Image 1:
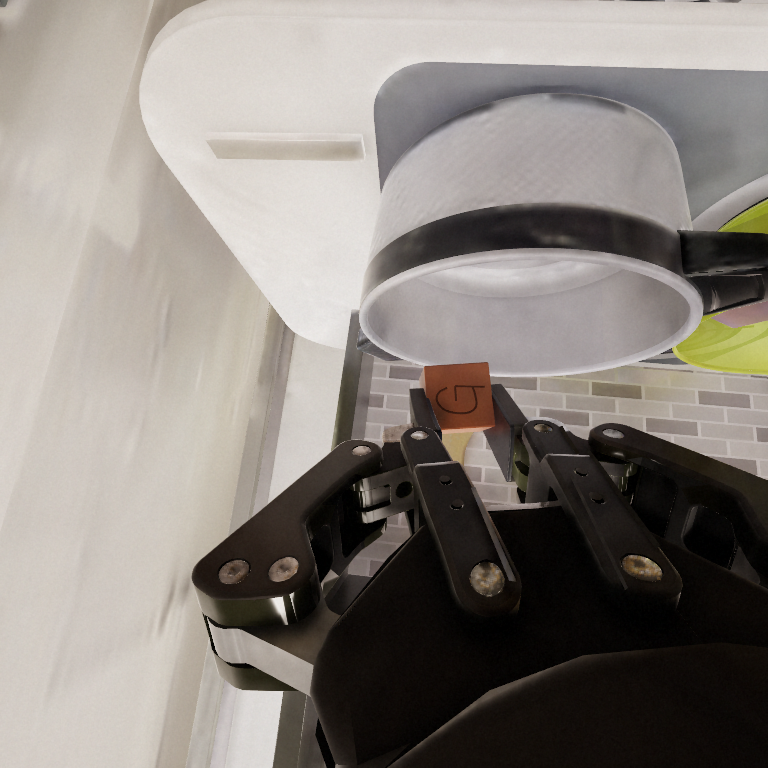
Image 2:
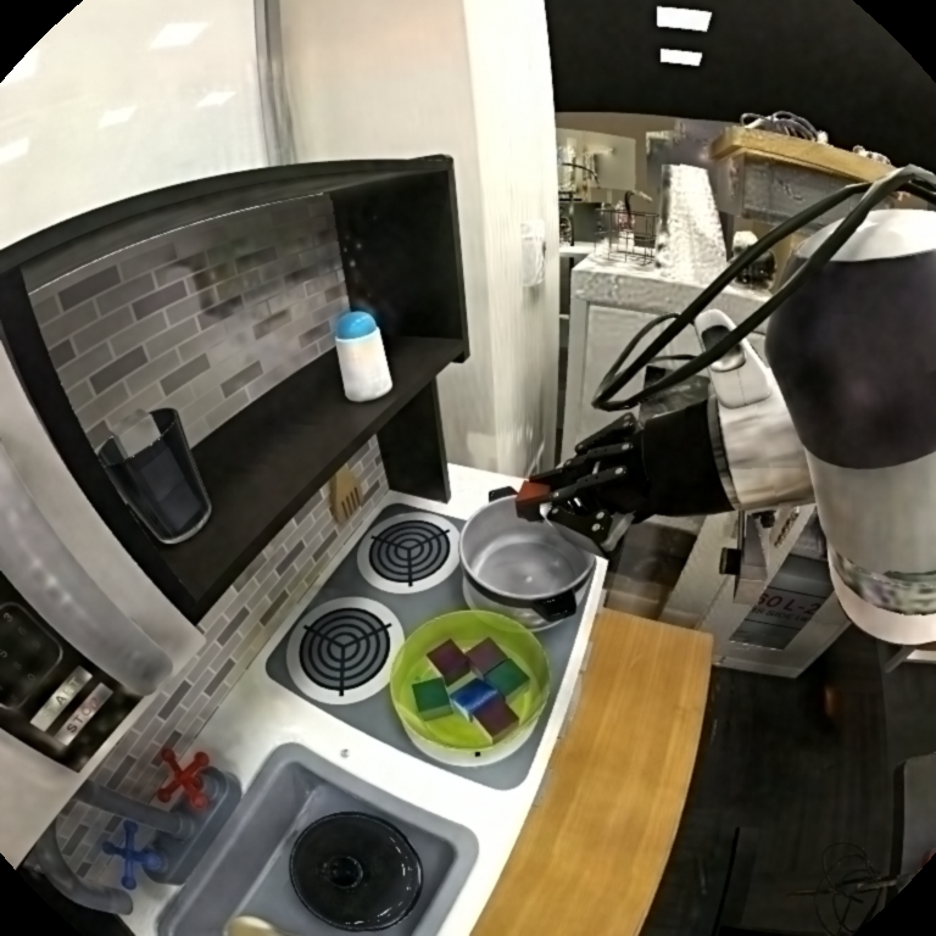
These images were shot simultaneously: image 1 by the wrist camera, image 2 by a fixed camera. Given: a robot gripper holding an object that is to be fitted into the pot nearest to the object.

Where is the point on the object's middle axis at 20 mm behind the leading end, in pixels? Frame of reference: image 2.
(533, 496)
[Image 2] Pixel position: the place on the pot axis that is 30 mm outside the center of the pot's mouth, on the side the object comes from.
(528, 516)
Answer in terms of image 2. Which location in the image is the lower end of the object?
(534, 510)
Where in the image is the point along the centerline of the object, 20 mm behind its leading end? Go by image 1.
(456, 419)
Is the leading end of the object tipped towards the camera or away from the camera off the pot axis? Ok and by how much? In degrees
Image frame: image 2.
away, 8°
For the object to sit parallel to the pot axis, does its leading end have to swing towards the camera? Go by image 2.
yes
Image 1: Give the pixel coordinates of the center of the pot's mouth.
(511, 337)
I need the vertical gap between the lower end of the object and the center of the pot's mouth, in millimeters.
16 mm
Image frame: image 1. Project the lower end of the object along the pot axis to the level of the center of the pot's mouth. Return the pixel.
(453, 334)
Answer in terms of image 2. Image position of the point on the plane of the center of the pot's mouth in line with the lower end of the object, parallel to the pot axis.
(534, 522)
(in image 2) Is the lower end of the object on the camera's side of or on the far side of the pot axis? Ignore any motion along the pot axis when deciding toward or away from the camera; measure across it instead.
far side
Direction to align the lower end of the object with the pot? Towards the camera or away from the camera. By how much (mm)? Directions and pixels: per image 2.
towards, 23 mm
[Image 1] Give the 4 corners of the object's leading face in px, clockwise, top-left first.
(423, 365), (488, 361), (475, 375), (418, 378)
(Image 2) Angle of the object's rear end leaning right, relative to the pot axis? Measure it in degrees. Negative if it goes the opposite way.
-5
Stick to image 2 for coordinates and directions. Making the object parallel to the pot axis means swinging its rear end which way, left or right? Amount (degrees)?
right, 5°
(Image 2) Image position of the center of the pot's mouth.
(528, 540)
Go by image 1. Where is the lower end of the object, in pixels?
(451, 370)
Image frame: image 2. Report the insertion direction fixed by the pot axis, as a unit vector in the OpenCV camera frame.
[0.08, 0.79, 0.61]
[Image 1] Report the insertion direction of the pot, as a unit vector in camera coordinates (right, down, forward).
[0.10, -0.97, 0.23]
